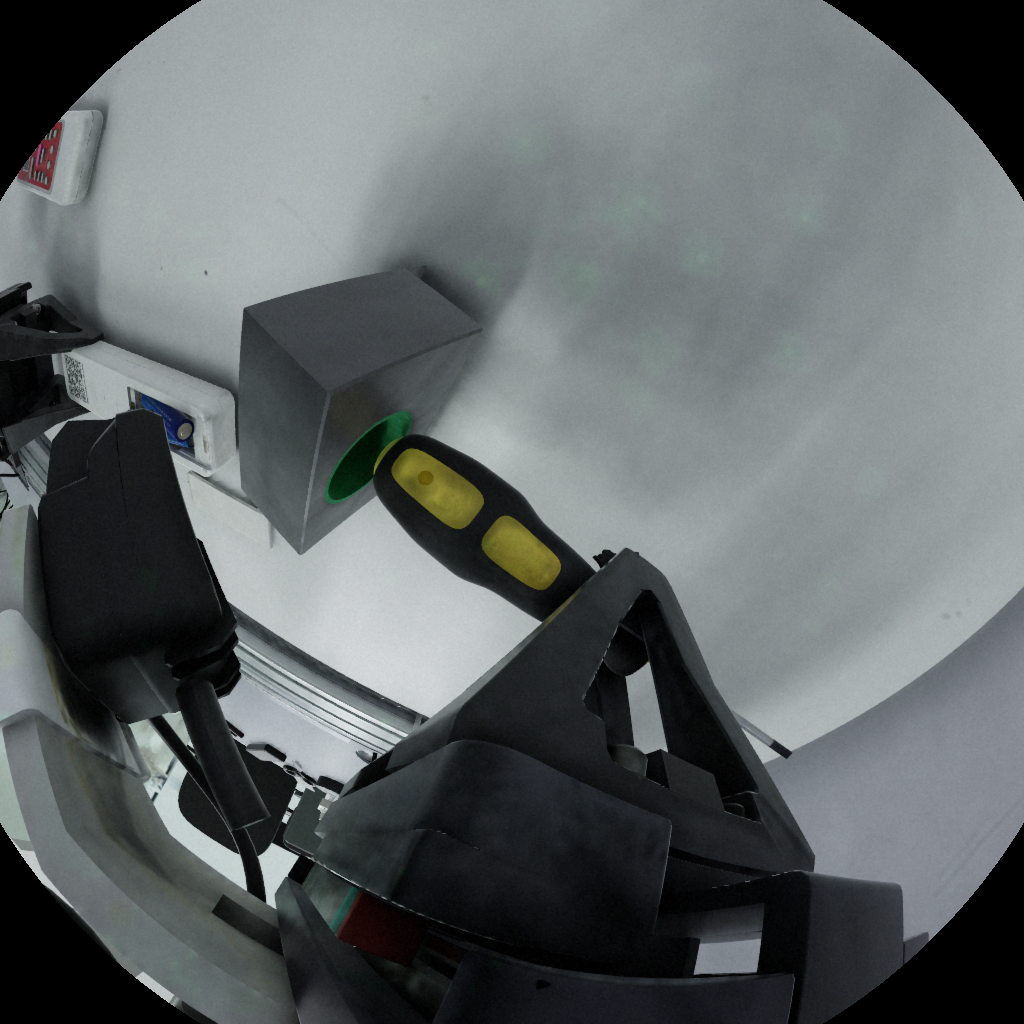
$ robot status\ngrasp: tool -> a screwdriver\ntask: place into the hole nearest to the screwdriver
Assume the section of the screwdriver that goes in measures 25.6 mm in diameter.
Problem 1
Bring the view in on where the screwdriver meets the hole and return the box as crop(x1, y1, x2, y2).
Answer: crop(240, 290, 630, 680)
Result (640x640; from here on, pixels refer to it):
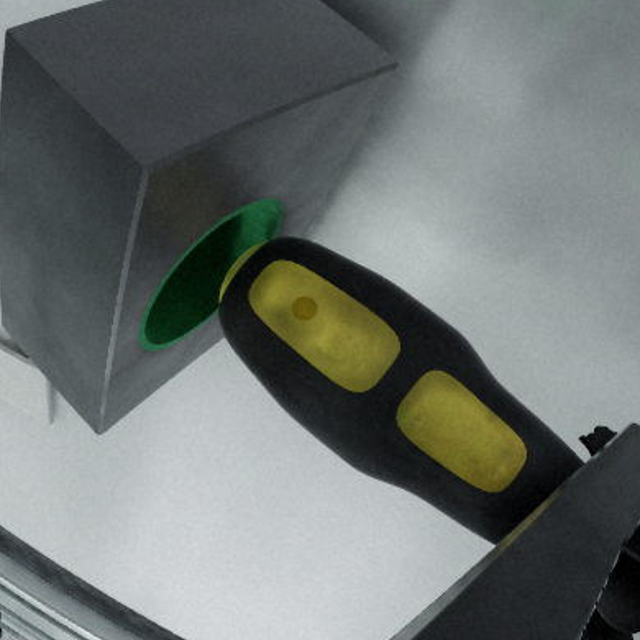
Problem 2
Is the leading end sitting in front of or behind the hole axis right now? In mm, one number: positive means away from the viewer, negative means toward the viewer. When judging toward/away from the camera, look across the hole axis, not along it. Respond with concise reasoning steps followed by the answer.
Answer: Leading end at (237, 266), hole at (213, 276)
Gap along the axis ≈ 0.2 mm
Pushed straight in, it lands at (236, 266)
Its miss has a component of 9.9 px away from the viewer
Scale that way ≈ 2.03 px/mm
Offset = 9.9 / 2.03 = 4.9 mm
So: +4.9
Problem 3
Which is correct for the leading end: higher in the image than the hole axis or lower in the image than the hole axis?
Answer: higher
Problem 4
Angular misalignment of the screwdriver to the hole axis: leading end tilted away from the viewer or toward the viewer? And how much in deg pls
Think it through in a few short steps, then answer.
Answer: Leading end at (237, 266)
50 mm back along its center line: (493, 466)
If it were straight, that would be at (475, 486)
The difference has a component of 1.3 px toward the viewer
At about 1.12 px/mm, that's 1.3 / 1.12 = 1.2 mm
Its back end leans asin(1.2 / 50) = 1° that way, so its leading end points away from the viewer
So: 1 degree away
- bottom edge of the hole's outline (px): (151, 345)
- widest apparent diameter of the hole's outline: 183 px
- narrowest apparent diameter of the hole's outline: 59 px
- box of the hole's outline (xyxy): [145, 205, 277, 344]
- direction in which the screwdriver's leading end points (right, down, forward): [-0.79, -0.61, 0.00]
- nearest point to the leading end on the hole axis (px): (213, 277)
